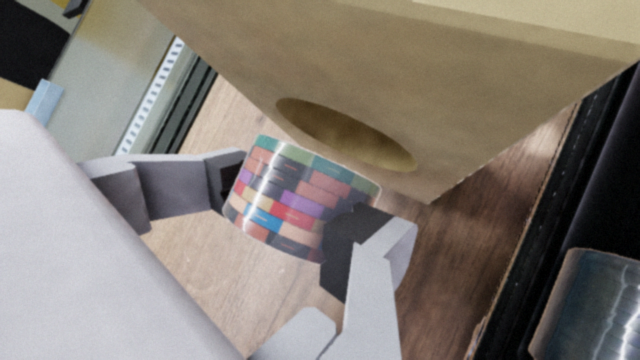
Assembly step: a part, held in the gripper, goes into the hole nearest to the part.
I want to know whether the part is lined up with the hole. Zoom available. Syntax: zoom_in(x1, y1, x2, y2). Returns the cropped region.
zoom_in(200, 30, 450, 280)
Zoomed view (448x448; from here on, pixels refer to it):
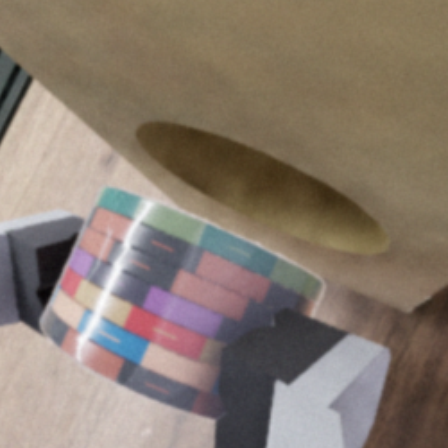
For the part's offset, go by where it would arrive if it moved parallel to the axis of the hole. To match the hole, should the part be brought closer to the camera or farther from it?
Closer
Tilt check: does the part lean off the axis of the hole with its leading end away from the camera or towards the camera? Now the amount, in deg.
Towards, 2°
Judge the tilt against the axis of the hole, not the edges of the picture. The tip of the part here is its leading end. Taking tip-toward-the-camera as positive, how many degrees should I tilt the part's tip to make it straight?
-2 degrees
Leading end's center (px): (215, 234)
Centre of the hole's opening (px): (259, 196)
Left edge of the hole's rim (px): (136, 138)
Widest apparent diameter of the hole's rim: 278 px
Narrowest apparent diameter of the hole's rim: 64 px
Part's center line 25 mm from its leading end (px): (156, 368)
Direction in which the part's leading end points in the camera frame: [0.40, -0.92, 0.01]
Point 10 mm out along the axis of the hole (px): (232, 253)
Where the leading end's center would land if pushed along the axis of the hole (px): (234, 194)
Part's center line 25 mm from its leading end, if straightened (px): (152, 367)
